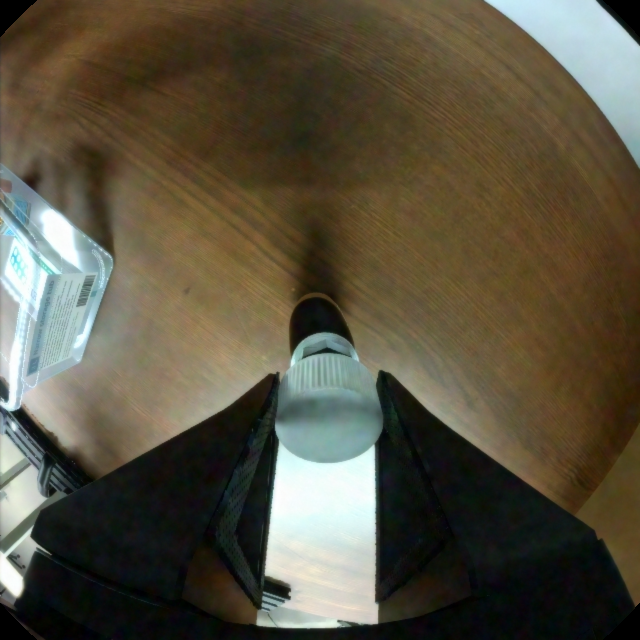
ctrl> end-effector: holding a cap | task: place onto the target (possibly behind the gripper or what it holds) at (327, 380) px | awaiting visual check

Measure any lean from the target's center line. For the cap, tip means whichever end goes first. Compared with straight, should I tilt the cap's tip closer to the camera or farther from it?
Farther from the camera.

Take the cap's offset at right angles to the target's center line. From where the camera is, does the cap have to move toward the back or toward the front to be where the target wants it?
back

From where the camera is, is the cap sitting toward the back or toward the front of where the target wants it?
front
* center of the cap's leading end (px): x=327, y=394
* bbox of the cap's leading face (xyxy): [278, 353, 375, 429]
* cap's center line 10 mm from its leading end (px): x=328, y=416
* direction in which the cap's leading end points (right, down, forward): [-0.02, -0.40, 0.92]
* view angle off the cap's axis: 38.2 degrees
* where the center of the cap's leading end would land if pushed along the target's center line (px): x=325, y=376
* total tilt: 14.5 degrees
